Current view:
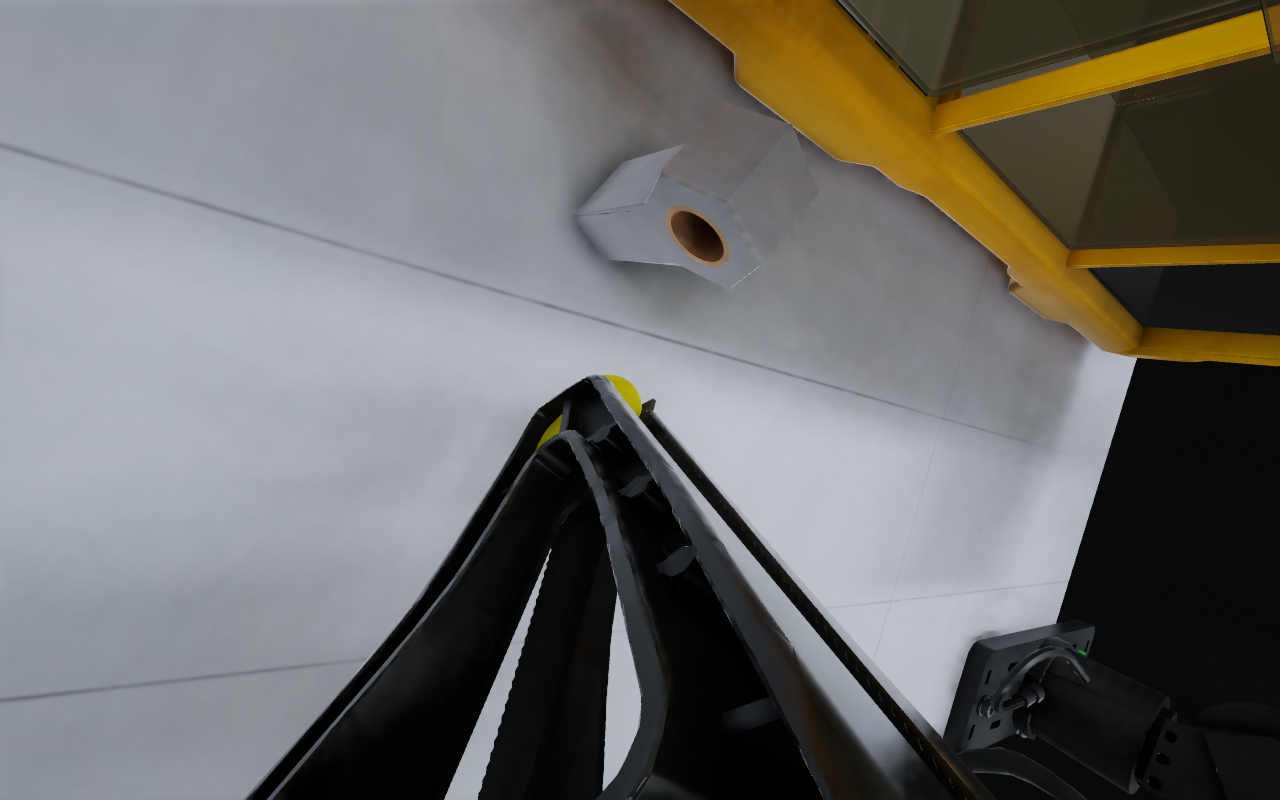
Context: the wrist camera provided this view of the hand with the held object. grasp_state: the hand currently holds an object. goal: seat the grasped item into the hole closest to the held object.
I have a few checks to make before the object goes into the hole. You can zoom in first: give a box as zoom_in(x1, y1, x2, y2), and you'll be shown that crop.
zoom_in(560, 130, 890, 460)
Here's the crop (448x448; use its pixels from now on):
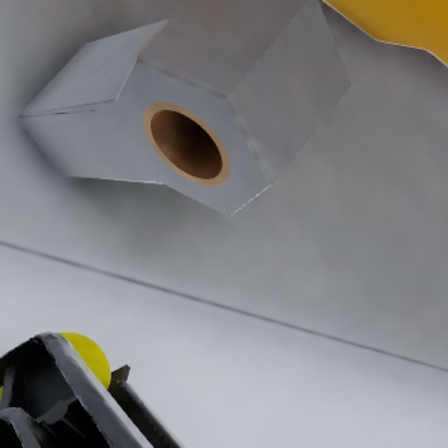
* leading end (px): (93, 342)
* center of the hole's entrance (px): (185, 145)
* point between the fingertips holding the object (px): (55, 387)
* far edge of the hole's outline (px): (172, 163)
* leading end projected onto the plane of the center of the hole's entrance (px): (240, 161)

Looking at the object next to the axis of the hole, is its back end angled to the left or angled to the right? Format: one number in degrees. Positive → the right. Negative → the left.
1

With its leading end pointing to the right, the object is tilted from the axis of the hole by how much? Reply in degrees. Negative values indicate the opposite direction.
-1

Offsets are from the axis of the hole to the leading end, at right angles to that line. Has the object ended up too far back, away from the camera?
No

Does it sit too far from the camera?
No.

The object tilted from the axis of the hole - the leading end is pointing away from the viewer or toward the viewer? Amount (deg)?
toward, 2°
